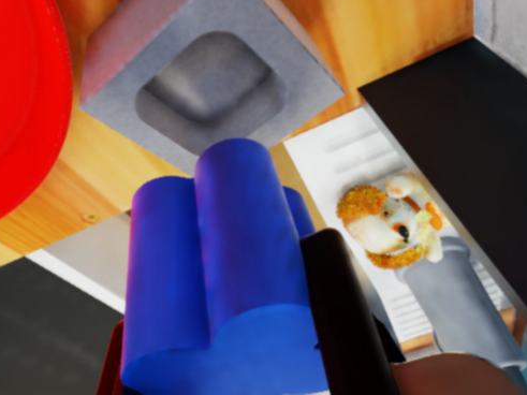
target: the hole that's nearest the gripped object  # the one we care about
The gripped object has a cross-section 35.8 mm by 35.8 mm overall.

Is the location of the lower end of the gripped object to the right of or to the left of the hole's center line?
left

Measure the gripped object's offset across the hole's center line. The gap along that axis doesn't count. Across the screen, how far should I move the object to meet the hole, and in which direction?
4.1 mm to the right

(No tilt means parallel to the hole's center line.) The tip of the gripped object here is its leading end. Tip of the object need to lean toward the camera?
Yes

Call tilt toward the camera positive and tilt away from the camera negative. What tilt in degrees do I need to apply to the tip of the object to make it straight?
+5.6°

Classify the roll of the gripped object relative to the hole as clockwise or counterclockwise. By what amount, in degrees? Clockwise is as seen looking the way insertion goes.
clockwise, 10.5°

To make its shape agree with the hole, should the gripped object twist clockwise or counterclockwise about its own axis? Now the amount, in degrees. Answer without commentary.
counterclockwise, 10.5°

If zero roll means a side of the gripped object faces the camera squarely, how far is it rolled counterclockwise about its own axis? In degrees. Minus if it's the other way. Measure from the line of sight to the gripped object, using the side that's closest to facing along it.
25.2

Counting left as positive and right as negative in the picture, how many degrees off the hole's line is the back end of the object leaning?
1.7°

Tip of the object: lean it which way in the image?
Left

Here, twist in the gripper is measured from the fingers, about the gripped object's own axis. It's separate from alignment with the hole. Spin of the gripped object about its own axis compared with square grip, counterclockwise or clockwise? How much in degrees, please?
clockwise, 0.3°

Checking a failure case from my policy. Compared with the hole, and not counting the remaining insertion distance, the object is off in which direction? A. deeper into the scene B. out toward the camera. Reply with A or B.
A

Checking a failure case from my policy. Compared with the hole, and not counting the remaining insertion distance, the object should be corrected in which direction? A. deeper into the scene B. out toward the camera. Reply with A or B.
B

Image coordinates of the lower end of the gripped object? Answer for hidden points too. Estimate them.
(221, 206)

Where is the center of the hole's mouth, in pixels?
(213, 101)

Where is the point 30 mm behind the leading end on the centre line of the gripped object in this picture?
(240, 324)

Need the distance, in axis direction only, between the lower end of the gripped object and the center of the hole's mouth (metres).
0.0298 m

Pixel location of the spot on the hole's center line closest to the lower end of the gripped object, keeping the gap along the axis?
(233, 180)

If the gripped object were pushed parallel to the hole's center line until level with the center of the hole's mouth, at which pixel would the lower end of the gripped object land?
(204, 127)
